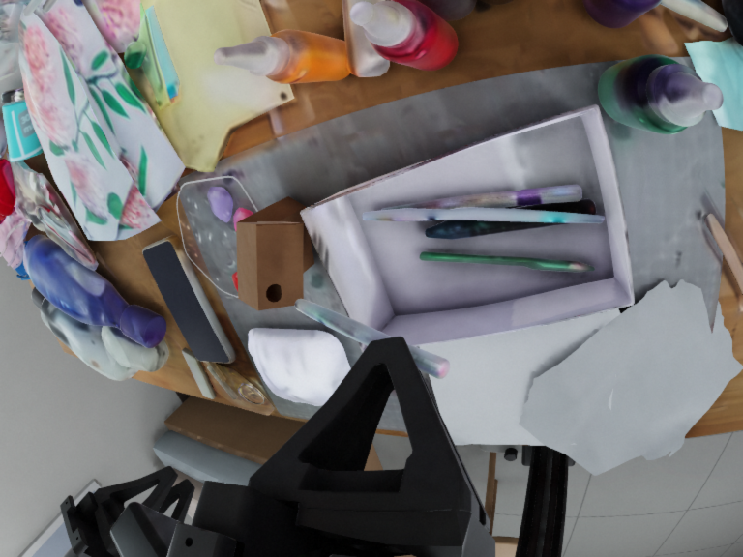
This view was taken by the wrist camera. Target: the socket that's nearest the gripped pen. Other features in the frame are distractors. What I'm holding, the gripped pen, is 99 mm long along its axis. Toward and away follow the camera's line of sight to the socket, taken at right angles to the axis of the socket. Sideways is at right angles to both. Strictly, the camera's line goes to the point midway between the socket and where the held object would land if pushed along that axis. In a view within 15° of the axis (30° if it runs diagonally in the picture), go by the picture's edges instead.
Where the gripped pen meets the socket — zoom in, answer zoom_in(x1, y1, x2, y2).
zoom_in(250, 250, 350, 350)
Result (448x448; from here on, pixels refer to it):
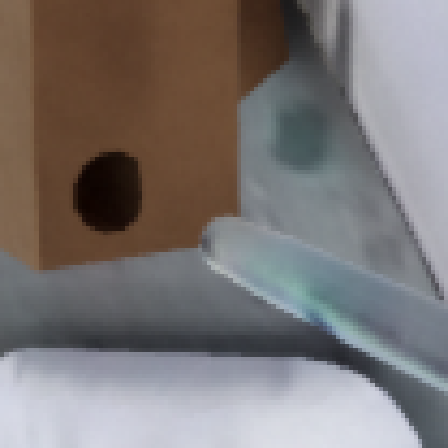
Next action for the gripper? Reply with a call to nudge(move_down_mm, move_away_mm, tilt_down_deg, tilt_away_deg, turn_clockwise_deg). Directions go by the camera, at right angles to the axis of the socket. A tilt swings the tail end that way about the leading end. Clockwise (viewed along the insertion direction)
nudge(0.3, -3.1, -1, -5, 0)
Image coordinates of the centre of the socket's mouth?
[111, 192]
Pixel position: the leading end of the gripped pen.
[216, 238]
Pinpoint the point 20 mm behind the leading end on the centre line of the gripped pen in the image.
[311, 284]
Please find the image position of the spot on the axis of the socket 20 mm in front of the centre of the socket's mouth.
[178, 224]
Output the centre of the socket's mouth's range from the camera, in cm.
22.5 cm
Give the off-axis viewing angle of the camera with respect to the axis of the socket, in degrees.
28
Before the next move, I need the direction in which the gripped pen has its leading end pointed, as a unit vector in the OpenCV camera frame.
[-0.69, -0.21, 0.69]
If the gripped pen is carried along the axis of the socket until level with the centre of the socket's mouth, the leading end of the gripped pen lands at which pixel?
[130, 198]
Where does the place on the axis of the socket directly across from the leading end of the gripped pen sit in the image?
[195, 232]
